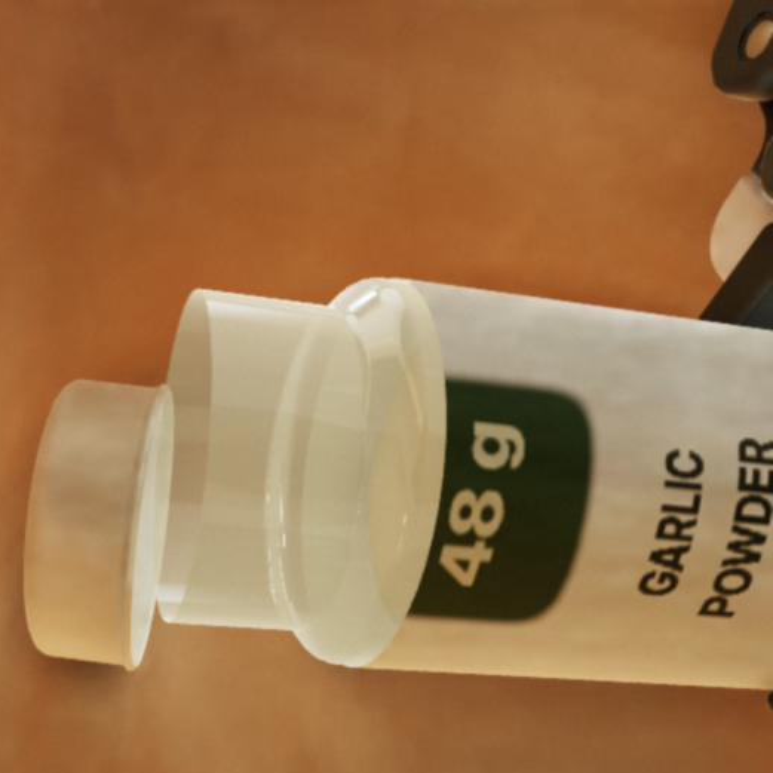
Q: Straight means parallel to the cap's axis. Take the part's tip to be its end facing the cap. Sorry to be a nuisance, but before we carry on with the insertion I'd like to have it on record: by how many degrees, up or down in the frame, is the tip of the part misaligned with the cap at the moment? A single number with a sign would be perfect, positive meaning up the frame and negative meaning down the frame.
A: -2°
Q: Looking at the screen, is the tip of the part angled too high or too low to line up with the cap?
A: Too low
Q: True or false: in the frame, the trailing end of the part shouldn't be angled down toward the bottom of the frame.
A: False
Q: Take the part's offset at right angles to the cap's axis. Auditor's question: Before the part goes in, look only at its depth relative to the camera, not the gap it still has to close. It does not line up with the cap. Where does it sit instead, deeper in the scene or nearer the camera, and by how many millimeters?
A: Nearer the camera, 28 mm
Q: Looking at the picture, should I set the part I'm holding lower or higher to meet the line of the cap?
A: lower
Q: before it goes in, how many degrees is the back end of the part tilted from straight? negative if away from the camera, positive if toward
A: -13°
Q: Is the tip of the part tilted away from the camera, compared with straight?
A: No
